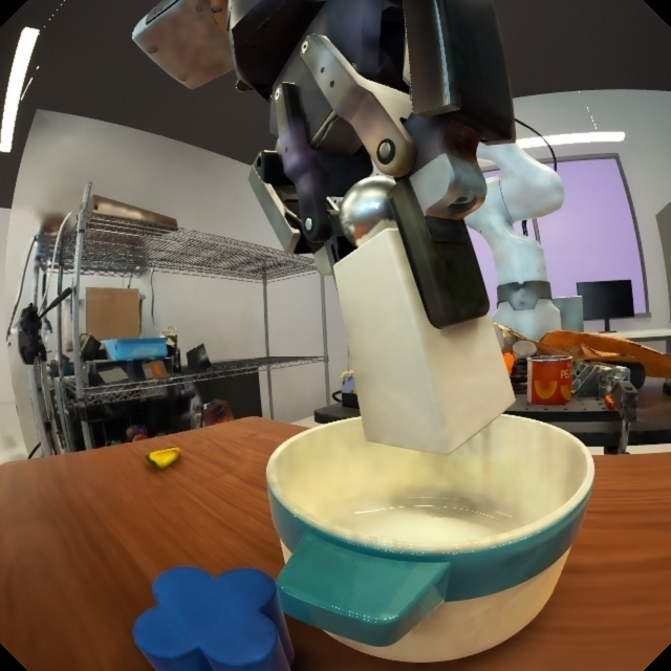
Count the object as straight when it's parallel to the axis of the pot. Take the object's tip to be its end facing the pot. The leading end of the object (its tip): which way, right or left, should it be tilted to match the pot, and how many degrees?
Left, 13.0°
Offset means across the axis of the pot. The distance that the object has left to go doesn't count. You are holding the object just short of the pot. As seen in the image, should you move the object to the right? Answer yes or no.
No
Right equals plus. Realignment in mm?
-3.6 mm
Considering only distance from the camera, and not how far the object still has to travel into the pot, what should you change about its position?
Move it farther from the camera
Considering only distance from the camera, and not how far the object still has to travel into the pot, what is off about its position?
It is too close to the camera
